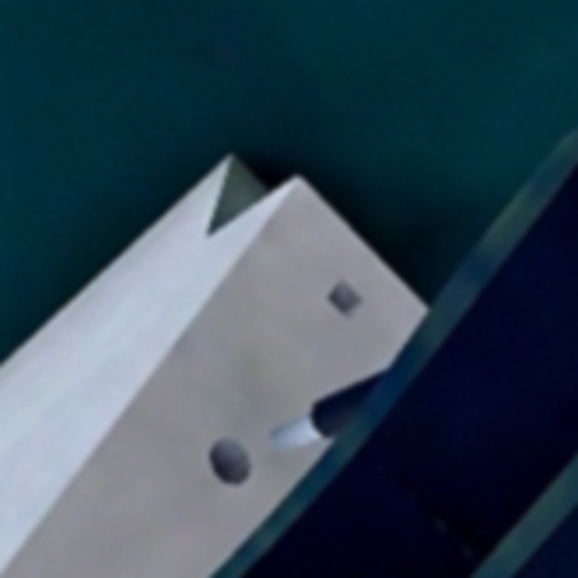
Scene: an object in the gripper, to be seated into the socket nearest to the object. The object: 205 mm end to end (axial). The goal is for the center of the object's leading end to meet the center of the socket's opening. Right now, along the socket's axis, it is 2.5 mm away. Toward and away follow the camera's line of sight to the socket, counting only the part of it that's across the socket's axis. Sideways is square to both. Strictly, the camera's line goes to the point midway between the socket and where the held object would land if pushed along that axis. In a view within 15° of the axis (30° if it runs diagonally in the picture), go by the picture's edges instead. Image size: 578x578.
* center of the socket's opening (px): [230, 461]
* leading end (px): [279, 439]
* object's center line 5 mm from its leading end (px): [304, 429]
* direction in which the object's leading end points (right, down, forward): [-0.43, 0.23, 0.87]
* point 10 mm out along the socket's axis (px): [289, 427]
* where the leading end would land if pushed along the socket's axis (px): [264, 448]
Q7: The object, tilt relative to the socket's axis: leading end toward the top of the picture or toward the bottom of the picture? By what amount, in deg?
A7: up, 3 degrees
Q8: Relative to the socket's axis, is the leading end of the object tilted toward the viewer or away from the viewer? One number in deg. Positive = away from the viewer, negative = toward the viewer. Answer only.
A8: 10
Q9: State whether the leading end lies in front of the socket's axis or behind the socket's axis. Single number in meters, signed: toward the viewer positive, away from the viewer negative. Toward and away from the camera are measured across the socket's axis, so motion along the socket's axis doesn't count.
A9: -0.005
